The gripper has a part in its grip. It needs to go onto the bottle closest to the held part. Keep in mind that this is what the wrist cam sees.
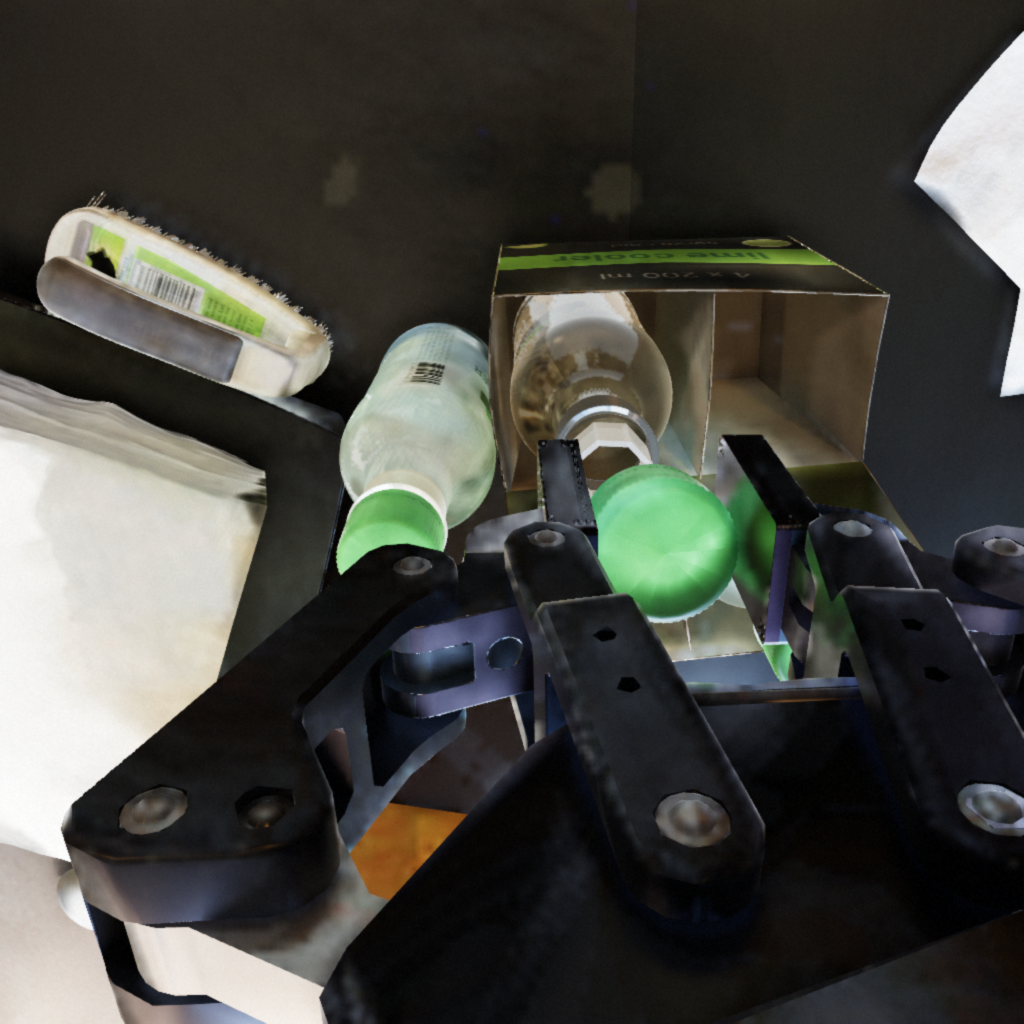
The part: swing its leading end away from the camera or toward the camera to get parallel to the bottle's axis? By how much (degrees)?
toward, 12°
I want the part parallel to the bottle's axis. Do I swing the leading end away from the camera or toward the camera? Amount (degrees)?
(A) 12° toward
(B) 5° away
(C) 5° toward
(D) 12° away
A
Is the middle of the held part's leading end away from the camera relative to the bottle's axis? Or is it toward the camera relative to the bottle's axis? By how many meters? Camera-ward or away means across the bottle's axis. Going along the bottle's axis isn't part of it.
toward, 0.0064 m
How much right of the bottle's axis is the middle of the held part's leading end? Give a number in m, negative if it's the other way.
+0.0048
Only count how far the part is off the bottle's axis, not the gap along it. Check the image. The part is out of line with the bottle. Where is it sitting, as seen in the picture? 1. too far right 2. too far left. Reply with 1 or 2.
1
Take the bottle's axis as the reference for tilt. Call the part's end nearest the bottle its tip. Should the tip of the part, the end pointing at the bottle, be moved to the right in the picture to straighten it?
Yes
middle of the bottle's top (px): (611, 480)
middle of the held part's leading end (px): (649, 532)
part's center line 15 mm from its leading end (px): (663, 550)
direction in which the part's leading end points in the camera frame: [-0.02, -0.19, 0.98]
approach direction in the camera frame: [0.01, -0.40, 0.92]
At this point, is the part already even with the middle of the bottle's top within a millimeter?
no
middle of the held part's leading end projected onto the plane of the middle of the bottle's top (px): (624, 449)
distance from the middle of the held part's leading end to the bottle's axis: 0.0080 m
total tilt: 13°
